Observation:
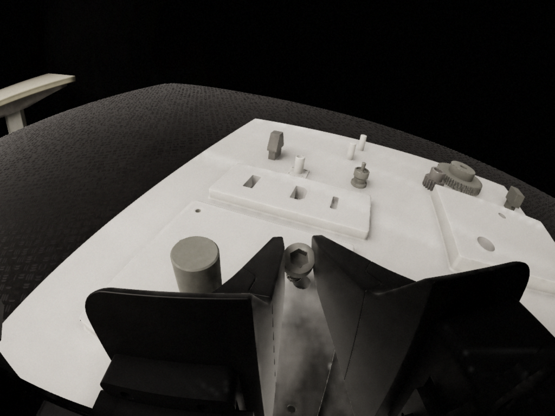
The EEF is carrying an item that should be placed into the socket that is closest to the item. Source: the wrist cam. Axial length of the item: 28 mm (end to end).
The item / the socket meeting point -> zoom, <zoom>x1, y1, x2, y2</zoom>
<zoom>250, 200, 370, 320</zoom>
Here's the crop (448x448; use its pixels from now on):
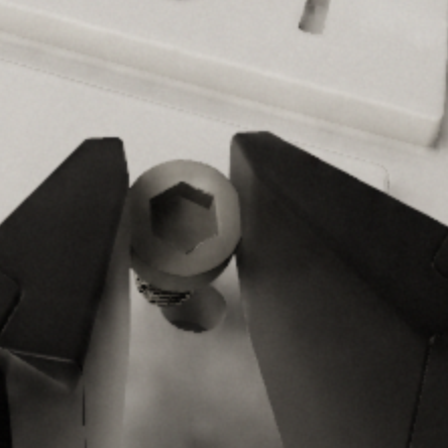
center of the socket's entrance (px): (193, 304)
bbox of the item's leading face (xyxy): [133, 246, 196, 307]
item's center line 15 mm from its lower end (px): (174, 247)
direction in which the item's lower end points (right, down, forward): [-0.01, 0.45, 0.89]
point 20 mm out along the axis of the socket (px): (219, 199)
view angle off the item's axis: 13°
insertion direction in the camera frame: [-0.09, 0.81, 0.57]
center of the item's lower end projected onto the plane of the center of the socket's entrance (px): (160, 300)

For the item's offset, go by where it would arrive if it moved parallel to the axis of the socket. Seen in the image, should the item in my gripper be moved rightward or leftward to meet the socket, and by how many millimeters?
Rightward, 4 mm

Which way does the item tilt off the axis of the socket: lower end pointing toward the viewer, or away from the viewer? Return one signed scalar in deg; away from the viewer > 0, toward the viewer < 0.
28

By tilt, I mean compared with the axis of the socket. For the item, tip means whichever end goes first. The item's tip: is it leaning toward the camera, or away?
away
